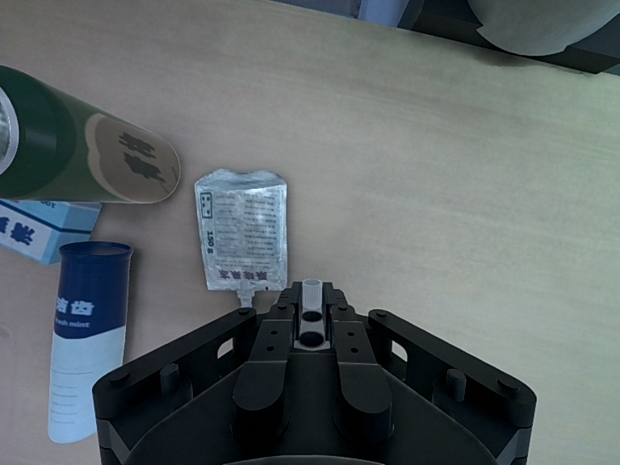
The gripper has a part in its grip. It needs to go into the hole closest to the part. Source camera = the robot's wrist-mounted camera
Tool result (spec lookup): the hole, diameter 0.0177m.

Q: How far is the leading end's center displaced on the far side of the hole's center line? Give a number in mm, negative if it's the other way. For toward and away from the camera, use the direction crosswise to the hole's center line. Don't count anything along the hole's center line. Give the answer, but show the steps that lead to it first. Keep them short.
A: Leading end at (311, 305), hole at (311, 338)
Gap along the axis ≈ 22.9 mm
Pushed straight in, it lands at (311, 335)
Its miss has a component of 3.1 px to the far side
Scale that way ≈ 0.84 px/mm
Offset = 3.1 / 0.84 = 3.7 mm
Final answer: 3.7
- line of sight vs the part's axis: 64°
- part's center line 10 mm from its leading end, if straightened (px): (312, 292)
